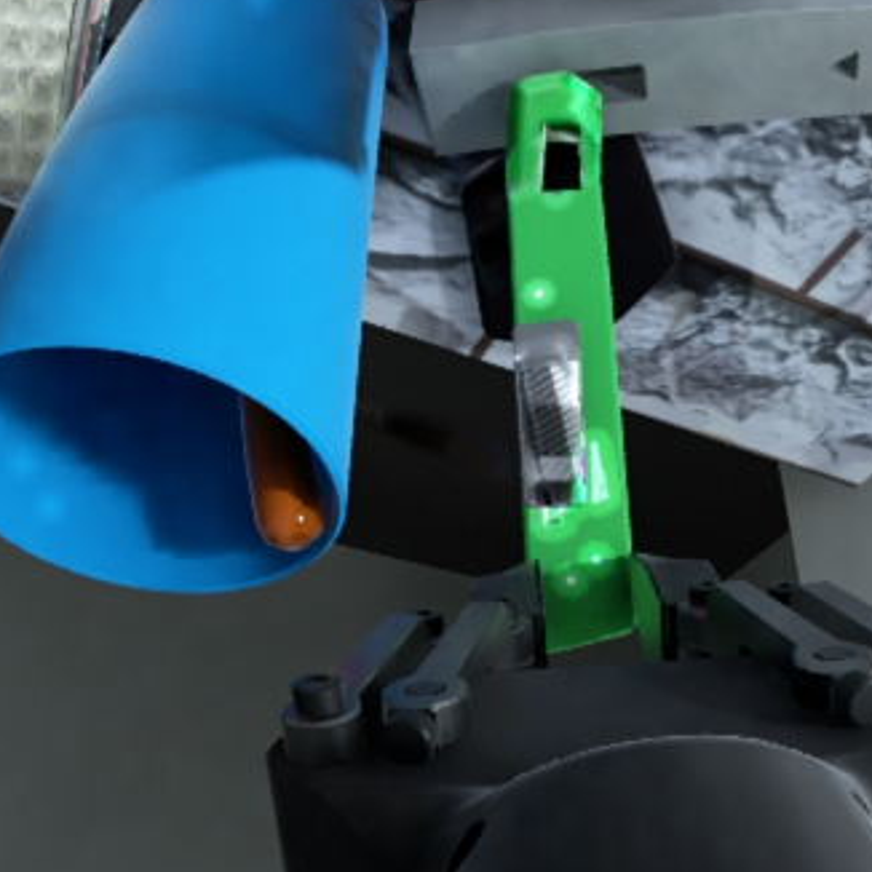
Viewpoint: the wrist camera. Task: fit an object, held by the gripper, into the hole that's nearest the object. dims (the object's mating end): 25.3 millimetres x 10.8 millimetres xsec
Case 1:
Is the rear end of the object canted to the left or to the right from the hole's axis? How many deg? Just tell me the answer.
Left, 2°
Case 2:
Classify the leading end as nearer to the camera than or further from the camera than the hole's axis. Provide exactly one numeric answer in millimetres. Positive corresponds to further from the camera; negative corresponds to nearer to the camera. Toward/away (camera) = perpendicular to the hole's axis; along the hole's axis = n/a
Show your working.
Leading end at (551, 79), hole at (598, 86)
Gap along the axis ≈ 2.6 mm
Pushed straight in, it lands at (550, 74)
Its miss has a component of 16.5 px nearer to the camera
Scale that way ≈ 3.0 px/mm
Offset = 16.5 / 3.0 = 5.5 mm
So: -5.5
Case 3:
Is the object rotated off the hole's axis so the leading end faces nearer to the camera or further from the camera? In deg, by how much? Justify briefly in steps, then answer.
If it were straight, the object would be seen about 33° from end-on
It's seen about 56° from end-on
Its rear end leans 56 - 33 = 23° further from the camera, so its leading end points nearer to the camera
So: Nearer, 23°
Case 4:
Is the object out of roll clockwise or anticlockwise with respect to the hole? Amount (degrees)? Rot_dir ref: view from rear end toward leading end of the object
Clockwise, 6°
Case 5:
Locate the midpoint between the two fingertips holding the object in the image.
(582, 568)
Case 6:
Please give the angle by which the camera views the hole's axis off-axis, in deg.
34°
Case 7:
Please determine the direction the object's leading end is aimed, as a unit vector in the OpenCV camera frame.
[-0.02, -0.97, 0.24]
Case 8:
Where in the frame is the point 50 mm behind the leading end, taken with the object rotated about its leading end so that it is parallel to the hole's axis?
(558, 194)
